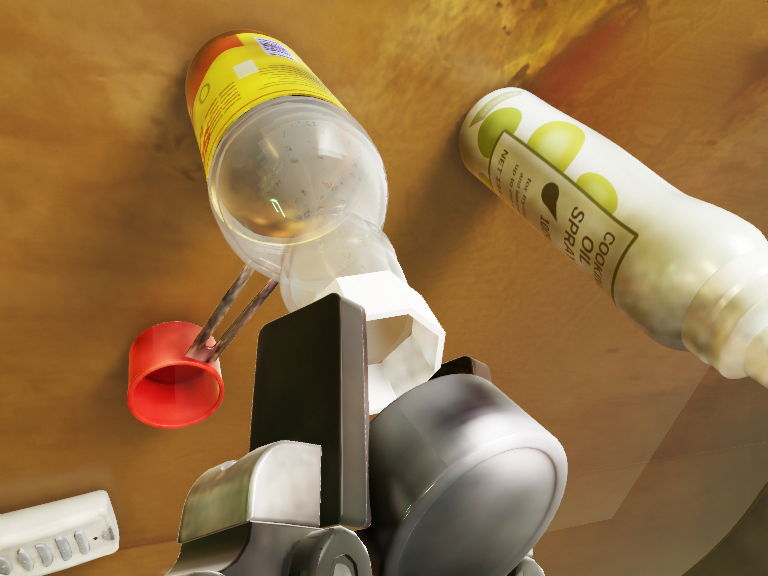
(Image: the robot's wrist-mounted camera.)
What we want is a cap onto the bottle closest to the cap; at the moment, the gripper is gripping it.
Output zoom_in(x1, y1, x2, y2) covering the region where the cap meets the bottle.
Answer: zoom_in(130, 206, 500, 576)
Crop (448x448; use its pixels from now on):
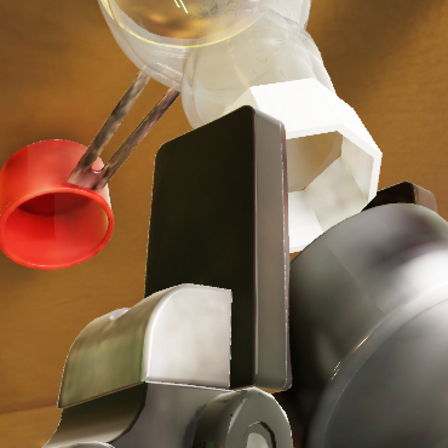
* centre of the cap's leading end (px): (354, 304)
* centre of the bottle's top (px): (302, 194)
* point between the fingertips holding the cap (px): (310, 170)
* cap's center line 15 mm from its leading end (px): (417, 379)
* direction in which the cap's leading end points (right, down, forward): [-0.49, -0.43, 0.76]
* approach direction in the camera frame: [-0.32, -0.56, 0.77]
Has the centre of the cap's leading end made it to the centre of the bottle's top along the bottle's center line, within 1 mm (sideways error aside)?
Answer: no
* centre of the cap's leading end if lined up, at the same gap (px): (354, 305)
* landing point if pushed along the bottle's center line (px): (302, 193)
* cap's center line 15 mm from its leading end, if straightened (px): (397, 395)
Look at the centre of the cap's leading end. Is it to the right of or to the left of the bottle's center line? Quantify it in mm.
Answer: right, 0.1 mm
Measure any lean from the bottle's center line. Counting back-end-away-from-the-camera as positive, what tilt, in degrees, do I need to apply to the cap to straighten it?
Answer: 2 degrees
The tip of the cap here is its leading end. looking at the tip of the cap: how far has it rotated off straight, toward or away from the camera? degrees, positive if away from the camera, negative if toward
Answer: +2°
